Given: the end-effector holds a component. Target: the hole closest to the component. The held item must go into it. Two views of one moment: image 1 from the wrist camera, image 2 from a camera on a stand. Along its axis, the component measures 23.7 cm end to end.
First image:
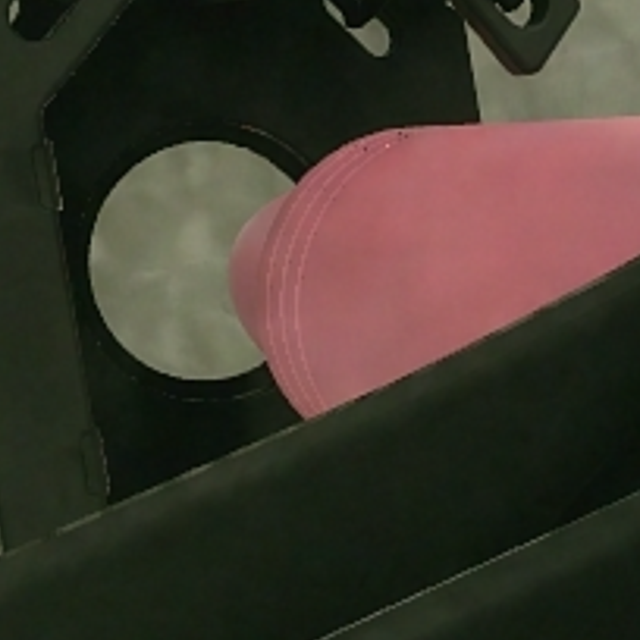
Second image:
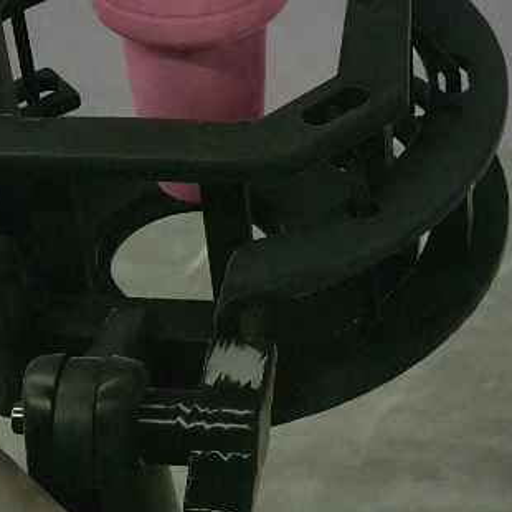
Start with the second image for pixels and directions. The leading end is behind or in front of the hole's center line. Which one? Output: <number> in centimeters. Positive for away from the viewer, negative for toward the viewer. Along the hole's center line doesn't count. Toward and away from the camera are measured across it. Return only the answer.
0.60
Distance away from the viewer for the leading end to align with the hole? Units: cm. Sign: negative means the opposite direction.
-0.60
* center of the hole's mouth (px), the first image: [211, 260]
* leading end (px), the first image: [294, 274]
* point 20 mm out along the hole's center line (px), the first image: [261, 266]
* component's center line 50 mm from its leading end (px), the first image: [469, 304]
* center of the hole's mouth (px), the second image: [187, 242]
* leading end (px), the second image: [205, 176]
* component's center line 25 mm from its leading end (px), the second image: [195, 50]
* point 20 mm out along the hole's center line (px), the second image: [176, 145]
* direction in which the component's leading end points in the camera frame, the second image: [0.08, 0.74, 0.66]
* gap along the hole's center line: 0.86 cm
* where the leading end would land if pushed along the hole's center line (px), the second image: [209, 217]
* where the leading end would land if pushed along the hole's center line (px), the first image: [272, 271]
